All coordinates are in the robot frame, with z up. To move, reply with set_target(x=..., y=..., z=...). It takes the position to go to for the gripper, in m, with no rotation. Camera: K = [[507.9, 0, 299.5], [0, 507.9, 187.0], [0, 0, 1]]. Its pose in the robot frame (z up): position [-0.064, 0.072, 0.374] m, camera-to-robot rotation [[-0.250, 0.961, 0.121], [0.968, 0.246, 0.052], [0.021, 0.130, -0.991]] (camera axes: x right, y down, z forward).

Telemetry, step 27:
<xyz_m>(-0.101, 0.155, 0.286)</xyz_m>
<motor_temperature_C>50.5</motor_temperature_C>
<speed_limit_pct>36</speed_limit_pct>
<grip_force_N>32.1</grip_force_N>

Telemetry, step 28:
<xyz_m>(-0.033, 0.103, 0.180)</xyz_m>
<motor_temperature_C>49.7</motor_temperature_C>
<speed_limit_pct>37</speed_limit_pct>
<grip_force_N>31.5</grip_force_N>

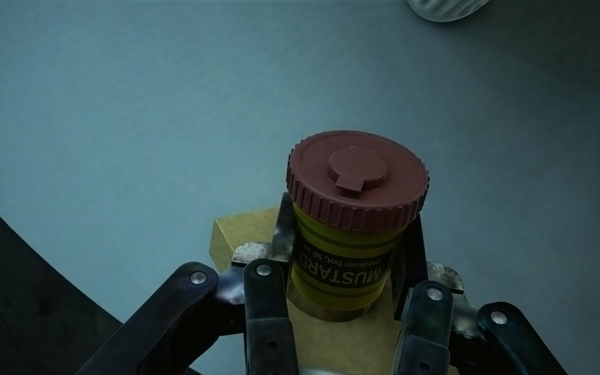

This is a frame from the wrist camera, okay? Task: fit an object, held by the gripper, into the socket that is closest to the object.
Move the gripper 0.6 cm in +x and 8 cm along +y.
set_target(x=-0.027, y=0.183, z=0.180)

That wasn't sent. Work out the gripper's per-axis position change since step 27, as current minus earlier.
(0.068, -0.052, -0.106)

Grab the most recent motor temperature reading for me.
49.7 C
